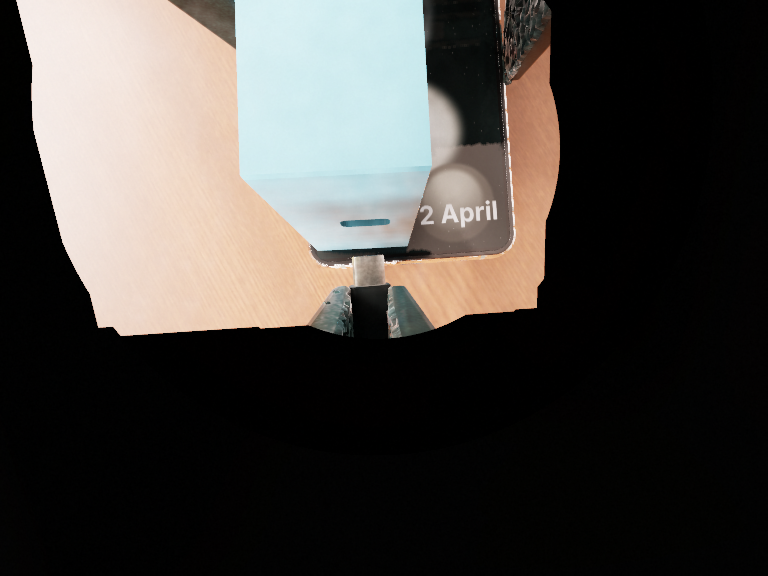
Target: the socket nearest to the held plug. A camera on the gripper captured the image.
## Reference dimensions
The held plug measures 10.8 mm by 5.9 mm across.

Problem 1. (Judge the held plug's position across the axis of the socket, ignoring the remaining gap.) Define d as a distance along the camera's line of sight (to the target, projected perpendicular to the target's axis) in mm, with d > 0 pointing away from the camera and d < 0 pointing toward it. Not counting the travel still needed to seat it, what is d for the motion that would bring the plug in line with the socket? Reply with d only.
-2.0
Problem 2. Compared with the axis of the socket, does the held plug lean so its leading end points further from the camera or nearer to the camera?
nearer
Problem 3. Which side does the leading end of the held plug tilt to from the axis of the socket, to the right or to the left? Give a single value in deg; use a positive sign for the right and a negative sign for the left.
-1
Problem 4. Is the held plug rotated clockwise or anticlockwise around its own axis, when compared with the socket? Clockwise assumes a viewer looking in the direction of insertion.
clockwise
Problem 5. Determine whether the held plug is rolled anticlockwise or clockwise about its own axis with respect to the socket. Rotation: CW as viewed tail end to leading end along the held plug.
clockwise
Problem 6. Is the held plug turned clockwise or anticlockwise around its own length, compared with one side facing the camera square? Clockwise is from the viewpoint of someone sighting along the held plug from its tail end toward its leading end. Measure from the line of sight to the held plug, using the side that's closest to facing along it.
clockwise
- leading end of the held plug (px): (367, 255)
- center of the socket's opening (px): (365, 223)
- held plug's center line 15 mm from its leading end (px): (371, 313)
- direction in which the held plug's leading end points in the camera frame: [-0.06, -0.99, -0.15]
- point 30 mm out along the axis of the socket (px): (371, 343)
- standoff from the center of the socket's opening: 8.0 mm
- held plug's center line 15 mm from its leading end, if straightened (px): (370, 314)
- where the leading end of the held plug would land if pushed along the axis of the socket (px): (366, 224)
